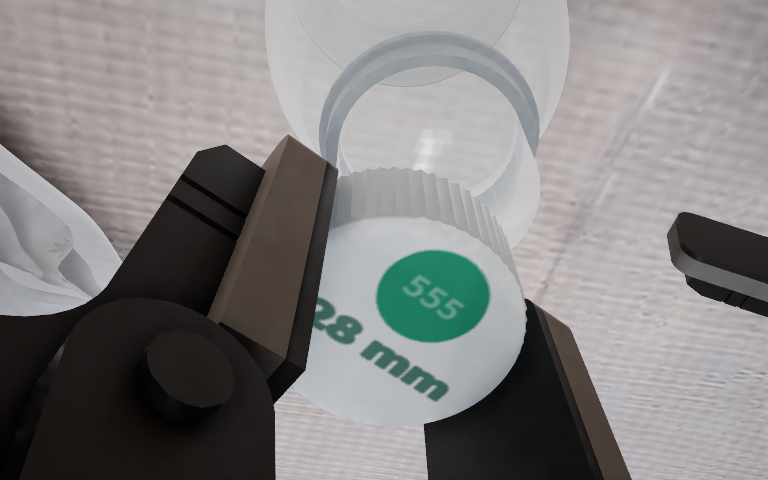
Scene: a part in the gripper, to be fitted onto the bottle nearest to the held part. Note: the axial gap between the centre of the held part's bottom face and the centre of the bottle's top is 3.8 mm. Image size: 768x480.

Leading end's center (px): [391, 273]
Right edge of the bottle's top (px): [541, 196]
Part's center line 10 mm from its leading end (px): [391, 321]
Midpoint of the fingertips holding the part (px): [385, 314]
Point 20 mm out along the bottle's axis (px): [446, 309]
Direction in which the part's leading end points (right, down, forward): [0.01, -0.51, 0.86]
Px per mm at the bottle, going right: 7.9
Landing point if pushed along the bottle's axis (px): [391, 255]
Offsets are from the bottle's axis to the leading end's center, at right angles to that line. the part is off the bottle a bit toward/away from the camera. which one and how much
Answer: away, 8.7 mm
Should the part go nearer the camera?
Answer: Yes
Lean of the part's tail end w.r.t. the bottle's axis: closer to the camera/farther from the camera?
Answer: Closer
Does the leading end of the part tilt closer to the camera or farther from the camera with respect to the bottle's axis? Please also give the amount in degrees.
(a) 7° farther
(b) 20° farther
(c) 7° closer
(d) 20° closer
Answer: a
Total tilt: 7°
